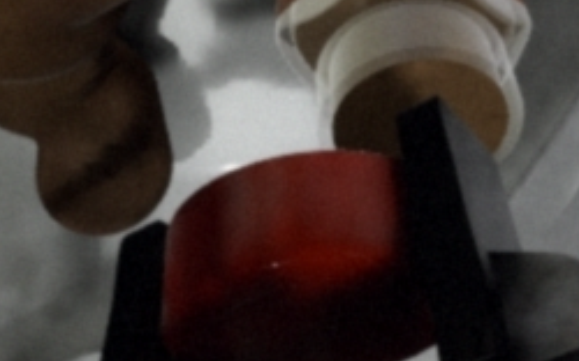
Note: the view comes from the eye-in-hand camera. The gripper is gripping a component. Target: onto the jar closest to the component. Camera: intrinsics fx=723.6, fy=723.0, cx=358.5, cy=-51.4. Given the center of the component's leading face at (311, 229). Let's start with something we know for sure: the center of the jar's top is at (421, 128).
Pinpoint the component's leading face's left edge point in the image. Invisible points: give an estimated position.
(168, 250)
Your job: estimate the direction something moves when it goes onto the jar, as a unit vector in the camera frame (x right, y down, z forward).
[-0.05, -0.53, 0.85]
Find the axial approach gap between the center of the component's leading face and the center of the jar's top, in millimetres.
21.0
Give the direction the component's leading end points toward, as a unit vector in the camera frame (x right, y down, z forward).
[-0.12, -0.66, 0.74]
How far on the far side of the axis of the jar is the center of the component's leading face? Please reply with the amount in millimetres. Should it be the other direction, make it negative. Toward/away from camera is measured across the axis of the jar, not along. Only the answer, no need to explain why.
-1.8
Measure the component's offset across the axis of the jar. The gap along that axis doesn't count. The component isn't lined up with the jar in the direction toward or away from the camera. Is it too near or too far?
Too near
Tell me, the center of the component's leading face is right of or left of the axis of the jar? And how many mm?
19.7 mm left
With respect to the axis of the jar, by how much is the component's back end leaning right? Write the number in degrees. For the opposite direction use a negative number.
4
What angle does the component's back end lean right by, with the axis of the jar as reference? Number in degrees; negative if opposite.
4
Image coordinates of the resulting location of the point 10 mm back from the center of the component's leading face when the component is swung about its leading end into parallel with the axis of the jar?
(311, 288)
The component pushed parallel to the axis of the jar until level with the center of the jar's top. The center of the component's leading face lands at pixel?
(312, 130)
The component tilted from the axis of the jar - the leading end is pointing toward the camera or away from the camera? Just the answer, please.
Toward
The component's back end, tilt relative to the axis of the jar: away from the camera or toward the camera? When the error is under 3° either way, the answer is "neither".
Away
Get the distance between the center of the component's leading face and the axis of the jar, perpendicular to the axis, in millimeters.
19.8
